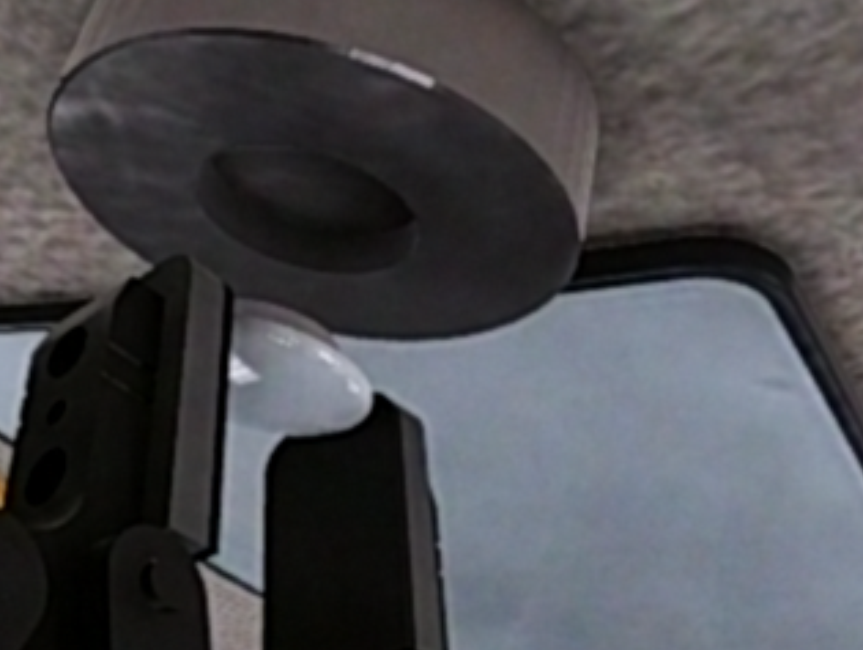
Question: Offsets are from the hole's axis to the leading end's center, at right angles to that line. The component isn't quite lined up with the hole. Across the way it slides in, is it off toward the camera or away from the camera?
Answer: away
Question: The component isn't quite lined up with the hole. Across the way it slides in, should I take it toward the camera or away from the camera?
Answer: toward
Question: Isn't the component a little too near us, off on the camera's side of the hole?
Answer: No
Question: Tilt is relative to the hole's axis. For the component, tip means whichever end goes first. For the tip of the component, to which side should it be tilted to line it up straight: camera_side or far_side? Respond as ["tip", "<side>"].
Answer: ["tip", "camera_side"]
